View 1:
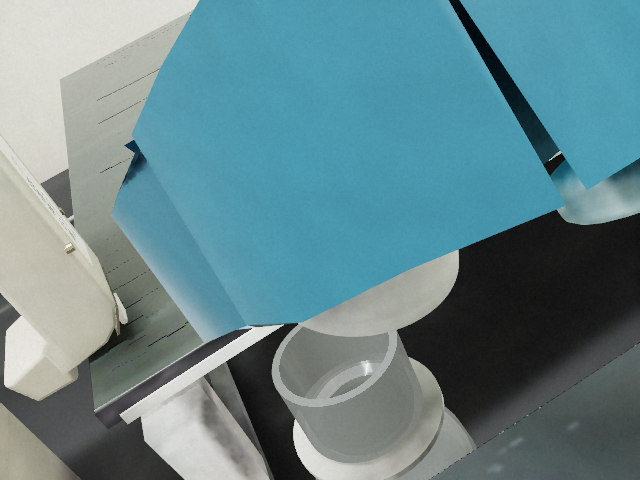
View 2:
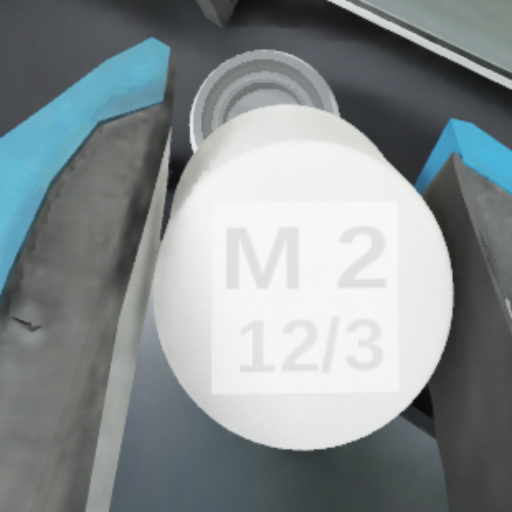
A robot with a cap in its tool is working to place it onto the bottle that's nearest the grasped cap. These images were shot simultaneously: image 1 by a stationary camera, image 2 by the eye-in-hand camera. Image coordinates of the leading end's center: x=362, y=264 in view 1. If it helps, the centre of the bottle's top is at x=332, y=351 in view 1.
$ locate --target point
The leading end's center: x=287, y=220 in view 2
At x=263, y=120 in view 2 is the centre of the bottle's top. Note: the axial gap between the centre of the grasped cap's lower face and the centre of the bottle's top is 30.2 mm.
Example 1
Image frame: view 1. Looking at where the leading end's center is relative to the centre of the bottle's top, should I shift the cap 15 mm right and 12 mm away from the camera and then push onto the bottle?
Not yet. That move goes the wrong way. Swing the cap's top 10° left and 8° away from the camera, pivoting on its leading end. Move the cap 15 mm left and 12 mm away from the camera. Then guide it straight on.
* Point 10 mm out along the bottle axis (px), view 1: x=319, y=325
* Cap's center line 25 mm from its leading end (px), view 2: x=303, y=288
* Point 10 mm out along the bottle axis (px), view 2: x=262, y=118
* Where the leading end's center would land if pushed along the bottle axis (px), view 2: x=283, y=202
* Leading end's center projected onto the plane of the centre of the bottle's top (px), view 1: x=401, y=354
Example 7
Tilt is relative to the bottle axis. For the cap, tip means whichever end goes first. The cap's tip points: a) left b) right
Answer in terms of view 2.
a
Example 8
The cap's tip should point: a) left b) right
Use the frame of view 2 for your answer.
b
